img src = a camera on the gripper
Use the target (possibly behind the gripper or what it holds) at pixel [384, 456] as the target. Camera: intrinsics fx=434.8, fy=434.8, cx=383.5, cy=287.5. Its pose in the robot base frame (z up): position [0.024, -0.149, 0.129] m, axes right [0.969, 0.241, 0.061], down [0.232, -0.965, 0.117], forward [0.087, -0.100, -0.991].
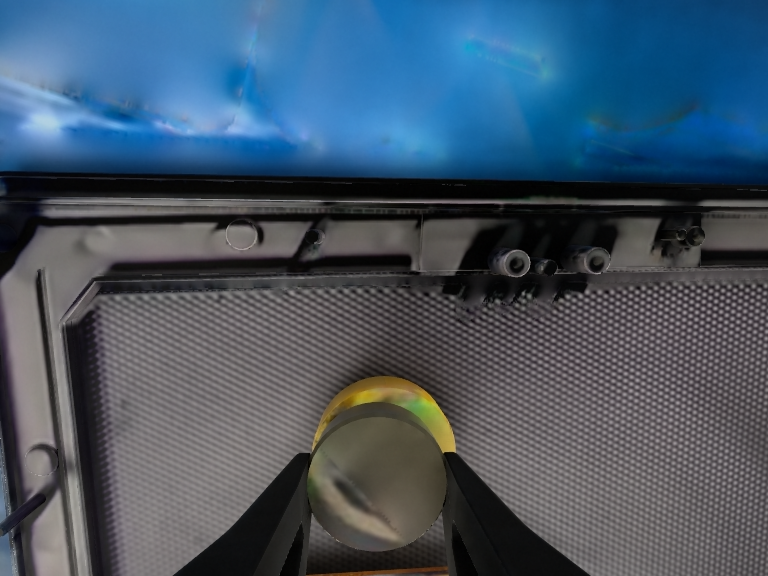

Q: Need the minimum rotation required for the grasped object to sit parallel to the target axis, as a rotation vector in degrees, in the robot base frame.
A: [2, 2, 0]
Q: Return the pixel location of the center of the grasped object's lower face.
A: [376, 463]
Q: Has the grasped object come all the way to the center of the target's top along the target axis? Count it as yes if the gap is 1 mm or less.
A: no
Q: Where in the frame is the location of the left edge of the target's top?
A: [311, 465]
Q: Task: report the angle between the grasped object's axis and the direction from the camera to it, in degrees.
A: 26 degrees
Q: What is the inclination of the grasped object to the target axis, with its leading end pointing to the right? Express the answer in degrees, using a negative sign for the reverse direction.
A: 2
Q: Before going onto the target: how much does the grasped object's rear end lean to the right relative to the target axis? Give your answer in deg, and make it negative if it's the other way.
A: -2
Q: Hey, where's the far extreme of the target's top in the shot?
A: [391, 523]
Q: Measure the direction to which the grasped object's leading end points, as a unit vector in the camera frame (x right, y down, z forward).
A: [-0.03, -0.08, 1.00]
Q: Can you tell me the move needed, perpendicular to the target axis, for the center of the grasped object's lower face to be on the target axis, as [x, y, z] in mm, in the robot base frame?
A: [3.3, -2.6, 0.0]
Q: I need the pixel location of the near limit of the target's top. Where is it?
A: [377, 386]
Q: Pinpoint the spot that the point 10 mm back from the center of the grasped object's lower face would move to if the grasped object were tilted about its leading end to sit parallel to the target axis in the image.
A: [378, 486]
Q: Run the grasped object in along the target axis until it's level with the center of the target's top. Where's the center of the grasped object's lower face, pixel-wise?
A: [375, 445]
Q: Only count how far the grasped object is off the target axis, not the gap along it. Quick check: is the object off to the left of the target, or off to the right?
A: It's off to the left.
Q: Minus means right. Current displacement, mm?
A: 2.3 mm
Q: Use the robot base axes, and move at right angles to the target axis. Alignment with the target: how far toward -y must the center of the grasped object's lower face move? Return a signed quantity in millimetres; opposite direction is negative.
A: 2.6
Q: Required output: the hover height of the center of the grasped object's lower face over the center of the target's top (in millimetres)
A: 9.4 mm
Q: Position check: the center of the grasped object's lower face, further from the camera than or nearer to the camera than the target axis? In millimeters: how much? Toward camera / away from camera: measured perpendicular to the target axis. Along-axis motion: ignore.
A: nearer, 3.6 mm
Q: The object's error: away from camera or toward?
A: Toward the camera.
